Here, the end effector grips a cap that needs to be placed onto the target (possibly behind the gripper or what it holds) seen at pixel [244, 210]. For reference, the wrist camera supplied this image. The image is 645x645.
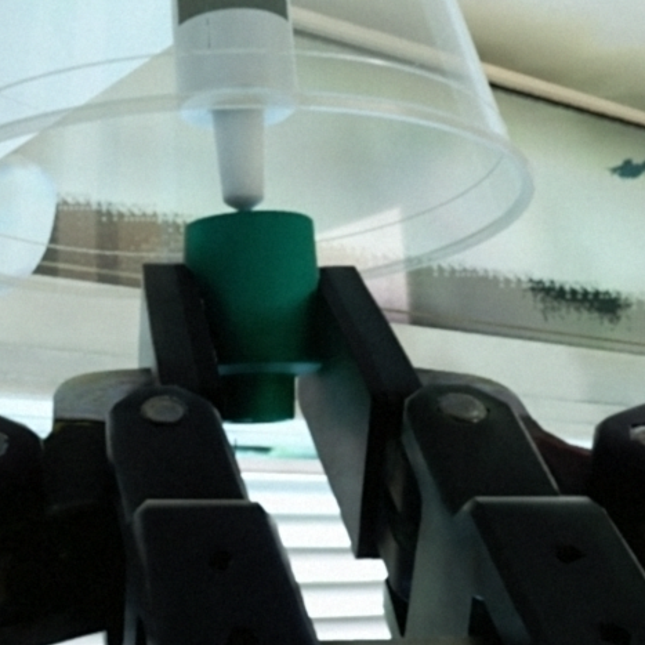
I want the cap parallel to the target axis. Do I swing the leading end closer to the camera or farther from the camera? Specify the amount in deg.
4° farther
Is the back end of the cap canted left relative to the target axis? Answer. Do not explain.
yes
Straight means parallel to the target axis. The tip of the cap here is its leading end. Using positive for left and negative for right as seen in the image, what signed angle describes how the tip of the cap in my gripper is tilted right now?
-2°
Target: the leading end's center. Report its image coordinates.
(247, 222)
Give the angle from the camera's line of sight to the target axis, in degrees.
73
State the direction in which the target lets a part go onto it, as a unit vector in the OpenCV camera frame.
[-0.03, -0.93, 0.37]
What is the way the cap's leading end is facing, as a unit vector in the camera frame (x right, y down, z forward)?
[-0.01, -0.95, 0.31]
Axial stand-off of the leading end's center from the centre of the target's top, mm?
2.3 mm
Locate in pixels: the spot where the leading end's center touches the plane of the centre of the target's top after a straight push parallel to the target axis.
(246, 206)
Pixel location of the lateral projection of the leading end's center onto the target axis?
(245, 225)
